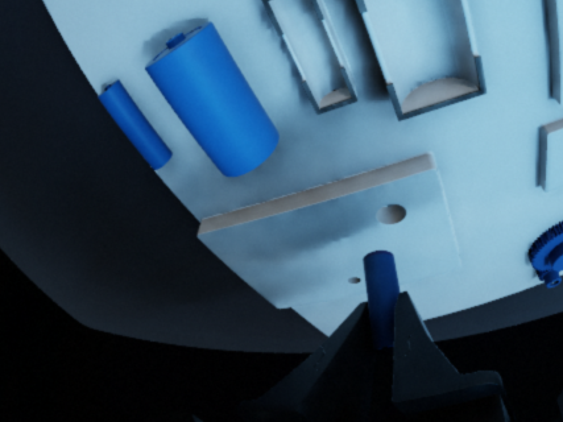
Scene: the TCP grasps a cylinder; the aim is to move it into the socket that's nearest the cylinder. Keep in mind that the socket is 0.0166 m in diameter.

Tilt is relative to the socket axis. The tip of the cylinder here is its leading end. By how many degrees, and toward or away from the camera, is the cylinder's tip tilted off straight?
4 degrees, toward the camera.
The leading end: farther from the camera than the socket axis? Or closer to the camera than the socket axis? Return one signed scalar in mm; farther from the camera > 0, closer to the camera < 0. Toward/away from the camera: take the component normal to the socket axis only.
1.3
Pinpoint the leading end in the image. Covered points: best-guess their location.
[378, 257]
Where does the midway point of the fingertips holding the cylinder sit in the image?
[389, 300]
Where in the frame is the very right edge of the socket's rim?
[406, 212]
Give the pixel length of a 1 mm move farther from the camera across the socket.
1.2
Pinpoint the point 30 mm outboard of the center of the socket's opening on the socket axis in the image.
[398, 259]
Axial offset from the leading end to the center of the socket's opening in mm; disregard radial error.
26.3 mm
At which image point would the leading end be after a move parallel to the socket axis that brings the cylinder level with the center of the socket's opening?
[373, 218]
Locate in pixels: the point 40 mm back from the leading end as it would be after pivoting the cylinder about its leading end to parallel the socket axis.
[387, 330]
